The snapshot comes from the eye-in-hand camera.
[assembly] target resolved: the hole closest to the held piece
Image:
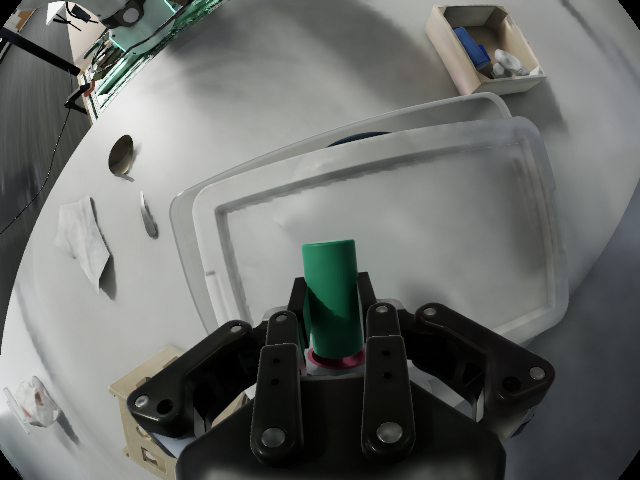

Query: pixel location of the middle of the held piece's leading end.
(338, 347)
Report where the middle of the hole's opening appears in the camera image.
(338, 354)
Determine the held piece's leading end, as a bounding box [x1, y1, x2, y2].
[313, 338, 363, 359]
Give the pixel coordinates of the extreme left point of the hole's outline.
(311, 353)
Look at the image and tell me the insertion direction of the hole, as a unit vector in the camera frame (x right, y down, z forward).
[-0.01, 1.00, 0.04]
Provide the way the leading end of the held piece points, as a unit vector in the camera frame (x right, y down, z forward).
[0.10, 0.99, 0.03]
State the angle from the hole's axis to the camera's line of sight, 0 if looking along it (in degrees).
63
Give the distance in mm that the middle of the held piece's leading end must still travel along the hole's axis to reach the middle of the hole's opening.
4.3 mm
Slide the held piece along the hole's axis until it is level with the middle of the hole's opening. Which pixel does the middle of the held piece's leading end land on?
(338, 354)
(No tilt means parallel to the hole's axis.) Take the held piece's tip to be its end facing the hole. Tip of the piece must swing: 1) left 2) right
1
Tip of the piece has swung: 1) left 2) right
2
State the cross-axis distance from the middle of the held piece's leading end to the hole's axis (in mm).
0.1
